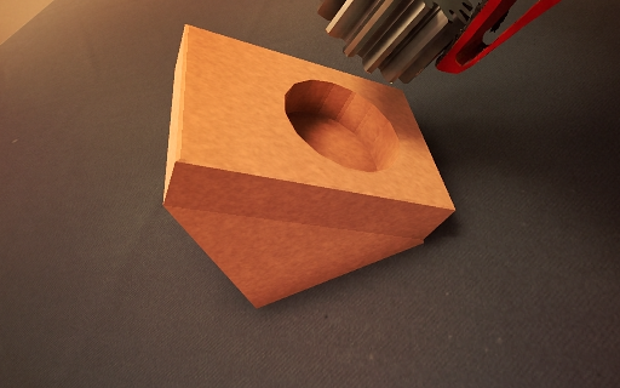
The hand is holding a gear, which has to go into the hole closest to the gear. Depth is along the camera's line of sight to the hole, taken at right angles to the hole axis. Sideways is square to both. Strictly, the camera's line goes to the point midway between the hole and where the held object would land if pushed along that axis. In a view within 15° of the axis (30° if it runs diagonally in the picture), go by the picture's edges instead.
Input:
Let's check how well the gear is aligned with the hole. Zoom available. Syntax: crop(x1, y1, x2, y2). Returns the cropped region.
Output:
crop(210, 0, 490, 280)
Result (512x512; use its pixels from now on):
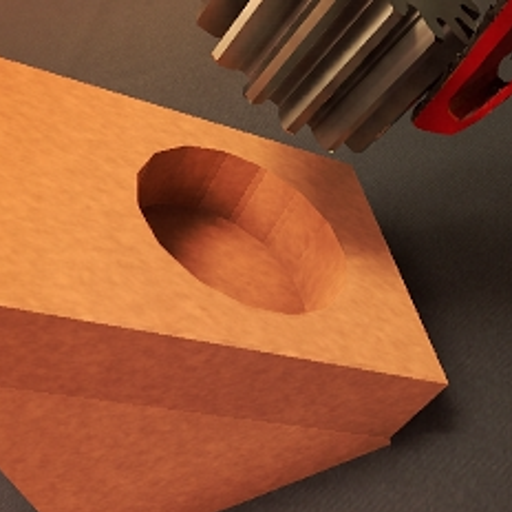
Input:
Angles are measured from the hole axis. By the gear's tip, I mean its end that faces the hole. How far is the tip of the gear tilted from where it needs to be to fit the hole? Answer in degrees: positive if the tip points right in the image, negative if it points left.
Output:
-9.9°
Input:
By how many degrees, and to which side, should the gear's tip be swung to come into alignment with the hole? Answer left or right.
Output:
9.9 degrees, right
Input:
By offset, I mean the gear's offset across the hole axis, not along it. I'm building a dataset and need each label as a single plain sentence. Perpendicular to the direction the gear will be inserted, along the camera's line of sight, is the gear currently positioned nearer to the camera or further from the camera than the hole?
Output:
It is positioned further from the camera.
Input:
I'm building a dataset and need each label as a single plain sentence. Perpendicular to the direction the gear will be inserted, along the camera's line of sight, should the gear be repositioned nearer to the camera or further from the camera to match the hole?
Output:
It should be repositioned nearer to the camera.
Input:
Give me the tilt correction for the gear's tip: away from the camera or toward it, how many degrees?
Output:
Toward the camera, 3.4°
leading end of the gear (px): [290, 62]
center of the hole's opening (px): [245, 224]
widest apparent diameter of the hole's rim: 234 px
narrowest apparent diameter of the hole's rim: 129 px
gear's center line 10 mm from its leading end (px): [326, 19]
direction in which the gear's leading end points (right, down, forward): [-0.53, 0.48, 0.71]
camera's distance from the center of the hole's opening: 14.2 cm
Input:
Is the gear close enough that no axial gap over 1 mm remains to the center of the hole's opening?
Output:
no
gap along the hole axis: 21.7 mm
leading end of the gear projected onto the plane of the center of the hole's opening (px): [237, 156]
